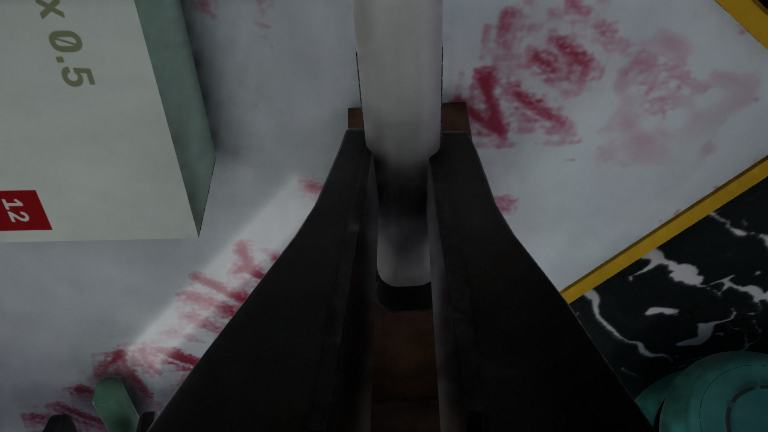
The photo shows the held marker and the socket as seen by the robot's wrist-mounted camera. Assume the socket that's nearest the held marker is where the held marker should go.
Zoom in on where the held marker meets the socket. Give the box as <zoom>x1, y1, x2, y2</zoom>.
<zoom>280, 40, 590, 350</zoom>
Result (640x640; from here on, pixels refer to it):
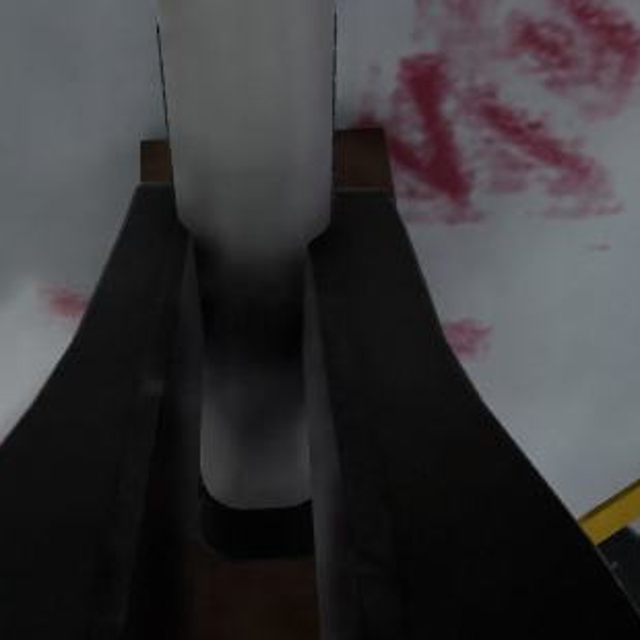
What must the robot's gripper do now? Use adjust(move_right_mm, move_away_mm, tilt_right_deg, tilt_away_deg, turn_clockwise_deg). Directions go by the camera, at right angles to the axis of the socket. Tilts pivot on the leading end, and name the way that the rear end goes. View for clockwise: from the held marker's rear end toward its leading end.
adjust(0.2, -5.3, 0, 12, 0)
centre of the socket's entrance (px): (267, 517)
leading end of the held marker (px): (263, 472)
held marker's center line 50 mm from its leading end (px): (252, 179)
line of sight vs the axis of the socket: 40 degrees
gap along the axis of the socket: 1 mm
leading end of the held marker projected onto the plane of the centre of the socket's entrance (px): (264, 479)
